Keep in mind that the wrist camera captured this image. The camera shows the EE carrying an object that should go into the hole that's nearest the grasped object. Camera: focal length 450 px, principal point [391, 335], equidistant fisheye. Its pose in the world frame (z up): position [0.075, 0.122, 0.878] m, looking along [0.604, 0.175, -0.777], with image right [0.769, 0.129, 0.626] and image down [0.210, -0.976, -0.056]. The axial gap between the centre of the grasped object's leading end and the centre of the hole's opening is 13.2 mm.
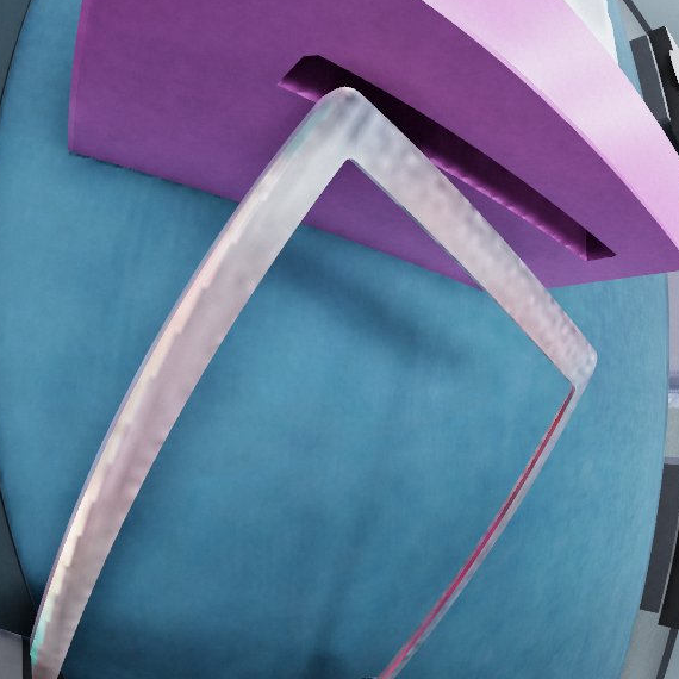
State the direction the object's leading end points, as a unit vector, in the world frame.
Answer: [0.27, 0.92, 0.29]
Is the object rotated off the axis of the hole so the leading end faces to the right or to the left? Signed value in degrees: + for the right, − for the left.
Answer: +24.4
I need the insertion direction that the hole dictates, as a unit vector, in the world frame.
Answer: [-0.03, 1.00, 0.00]
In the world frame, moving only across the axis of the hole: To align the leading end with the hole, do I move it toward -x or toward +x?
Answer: -x
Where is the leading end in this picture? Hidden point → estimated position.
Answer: [509, 253]
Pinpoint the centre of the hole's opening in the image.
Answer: [500, 186]
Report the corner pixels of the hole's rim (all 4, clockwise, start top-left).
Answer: [309, 50], [618, 256], [586, 261], [276, 84]
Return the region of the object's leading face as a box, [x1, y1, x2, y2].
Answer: [333, 78, 601, 356]
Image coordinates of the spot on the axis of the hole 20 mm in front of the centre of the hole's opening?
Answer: [497, 289]
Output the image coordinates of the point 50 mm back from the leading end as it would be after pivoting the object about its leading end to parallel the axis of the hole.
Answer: [483, 545]
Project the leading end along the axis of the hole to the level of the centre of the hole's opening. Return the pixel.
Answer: [511, 187]
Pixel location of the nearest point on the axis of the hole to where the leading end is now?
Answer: [498, 252]
